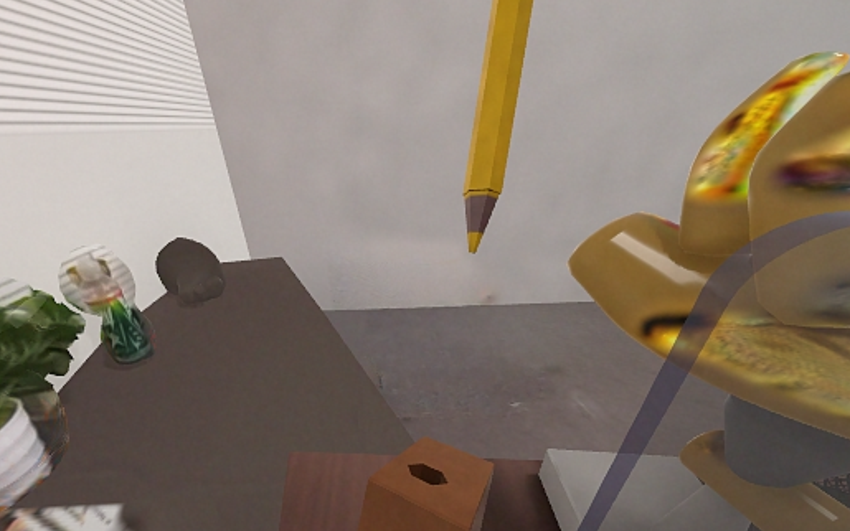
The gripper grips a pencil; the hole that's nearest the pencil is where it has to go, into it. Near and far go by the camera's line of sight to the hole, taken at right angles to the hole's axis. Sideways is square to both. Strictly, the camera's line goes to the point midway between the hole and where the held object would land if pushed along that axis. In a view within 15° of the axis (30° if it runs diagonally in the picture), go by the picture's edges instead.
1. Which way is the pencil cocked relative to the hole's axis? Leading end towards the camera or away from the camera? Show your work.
If it were straight, the pencil would be seen about 104° from end-on
It's seen about 98° from end-on
Its back end leans 104 - 98 = 6° towards the camera, so its leading end points away from the camera
Final answer: Away
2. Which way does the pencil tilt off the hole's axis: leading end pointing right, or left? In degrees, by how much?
3° right
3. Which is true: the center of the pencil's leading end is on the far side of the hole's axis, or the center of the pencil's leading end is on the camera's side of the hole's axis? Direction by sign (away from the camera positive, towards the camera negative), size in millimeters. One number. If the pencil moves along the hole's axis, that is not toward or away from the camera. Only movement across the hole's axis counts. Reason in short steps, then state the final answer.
Leading end at [472, 252], hole at [427, 473]
Gap along the axis ≈ 49.4 mm
Pushed straight in, it lands at [423, 479]
Its miss has a component of 6.5 px towards the camera
Scale that way ≈ 1.95 px/mm
Offset = 6.5 / 1.95 = 3.3 mm
Final answer: -3.3
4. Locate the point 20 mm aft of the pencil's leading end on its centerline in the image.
[487, 154]
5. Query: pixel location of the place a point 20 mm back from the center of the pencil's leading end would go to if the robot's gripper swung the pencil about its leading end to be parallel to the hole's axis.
[492, 158]
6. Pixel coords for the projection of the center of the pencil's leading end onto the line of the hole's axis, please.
[474, 256]
